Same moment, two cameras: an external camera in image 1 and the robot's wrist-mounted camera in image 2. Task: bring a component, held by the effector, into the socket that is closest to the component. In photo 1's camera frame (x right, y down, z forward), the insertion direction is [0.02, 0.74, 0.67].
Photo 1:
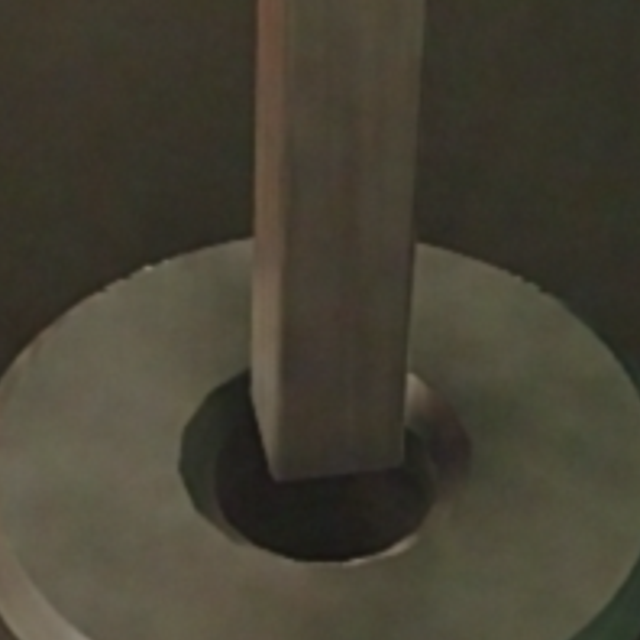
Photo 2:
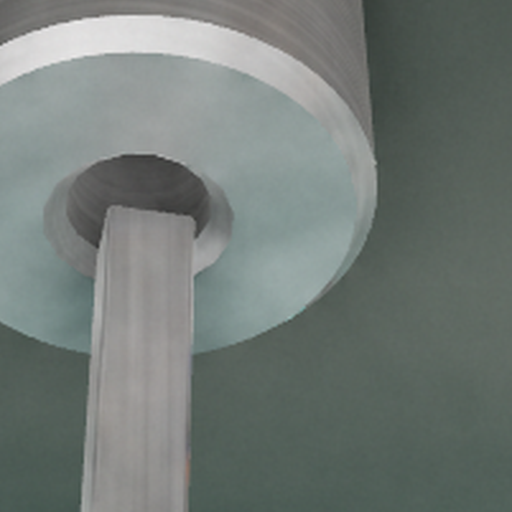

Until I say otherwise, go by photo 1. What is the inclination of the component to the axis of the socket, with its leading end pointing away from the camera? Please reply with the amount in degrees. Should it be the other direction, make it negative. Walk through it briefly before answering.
Leading end at [325, 433]
30 mm back along its center line: [341, 48]
If it were straight, that would be at [329, 45]
The difference has a component of 2.8 px towards the camera
At about 11.68 px/mm, that's 2.8 / 11.68 = 0.2 mm
Its tail end leans asin(0.2 / 30) = 0° that way
Answer: 0
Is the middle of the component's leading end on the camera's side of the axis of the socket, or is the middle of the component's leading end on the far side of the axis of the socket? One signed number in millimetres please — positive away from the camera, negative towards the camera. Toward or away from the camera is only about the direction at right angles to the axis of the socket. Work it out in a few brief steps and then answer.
Photo 1: leading end at [325, 433], socket at [324, 456]
Photo 2: leading end at [145, 235], socket at [138, 223]
Let g be the gap along the axis, d the offset away from photo 1's camera, and s the offset to the right in photo 1
s ≈ 0.0 mm
In photo 1 it looks 1.4 mm out along the axis: 0.7 g + 0.72 d = 1.4
In photo 2 it looks 0.7 mm across the axis (right is positive): 0.94 d - 0.34 s = 0.7
Solving: g = 1.2 mm, d = 0.7 mm
Answer: 0.7
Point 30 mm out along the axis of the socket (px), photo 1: [328, 71]
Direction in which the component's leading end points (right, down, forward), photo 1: [0.00, 0.73, 0.68]
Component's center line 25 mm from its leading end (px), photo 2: [135, 460]
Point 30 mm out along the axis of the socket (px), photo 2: [130, 492]
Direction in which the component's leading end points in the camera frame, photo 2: [0.04, -0.87, 0.50]
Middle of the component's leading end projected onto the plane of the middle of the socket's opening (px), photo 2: [145, 226]
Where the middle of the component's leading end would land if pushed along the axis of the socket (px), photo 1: [325, 447]
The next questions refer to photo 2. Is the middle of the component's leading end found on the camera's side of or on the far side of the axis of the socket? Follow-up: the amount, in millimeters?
Far side, 0.3 mm
